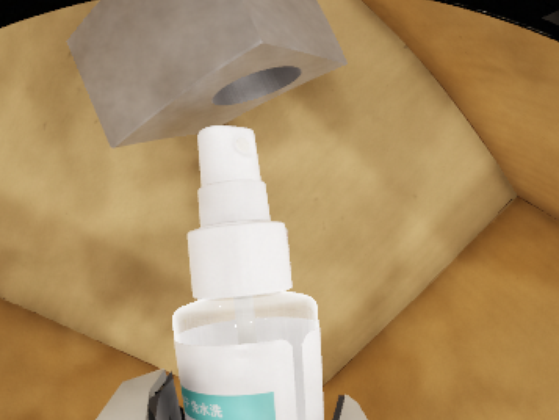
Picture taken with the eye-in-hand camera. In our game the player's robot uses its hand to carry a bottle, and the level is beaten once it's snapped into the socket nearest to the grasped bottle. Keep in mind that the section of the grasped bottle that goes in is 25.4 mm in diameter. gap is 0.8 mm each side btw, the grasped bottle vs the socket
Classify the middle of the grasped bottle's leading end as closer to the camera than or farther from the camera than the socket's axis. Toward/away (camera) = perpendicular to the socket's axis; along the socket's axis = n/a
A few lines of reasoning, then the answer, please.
Leading end at (225,130), socket at (256,86)
Gap along the axis ≈ 11.7 mm
Pushed straight in, it lands at (209,94)
Its miss has a component of 9.3 px closer to the camera
Scale that way ≈ 0.99 px/mm
Offset = 9.3 / 0.99 = 9.4 mm
=> Closer

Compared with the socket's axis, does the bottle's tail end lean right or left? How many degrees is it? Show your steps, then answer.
Leading end at (225,130)
50 mm back along its center line: (244,311)
If it were straight, that would be at (290,298)
The difference has a component of 45.4 px left
At about 3.62 px/mm, that's 45.4 / 3.62 = 12.5 mm
Its tail end leans asin(12.5 / 50) = 14° that way, so its leading end points right
=> Left, 14°

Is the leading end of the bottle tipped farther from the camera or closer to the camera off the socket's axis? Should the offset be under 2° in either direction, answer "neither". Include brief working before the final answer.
If it were straight, the bottle would be seen about 78° from end-on
It's seen about 72° from end-on
Its tail end leans 78 - 72 = 6° closer to the camera, so its leading end points farther from the camera
=> Farther

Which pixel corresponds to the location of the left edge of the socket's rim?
(212,102)

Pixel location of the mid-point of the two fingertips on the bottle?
(256,408)

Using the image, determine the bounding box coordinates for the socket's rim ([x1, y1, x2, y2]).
[212, 66, 301, 105]

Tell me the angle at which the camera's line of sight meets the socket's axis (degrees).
74°

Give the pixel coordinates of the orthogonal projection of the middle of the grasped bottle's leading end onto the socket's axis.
(271,121)
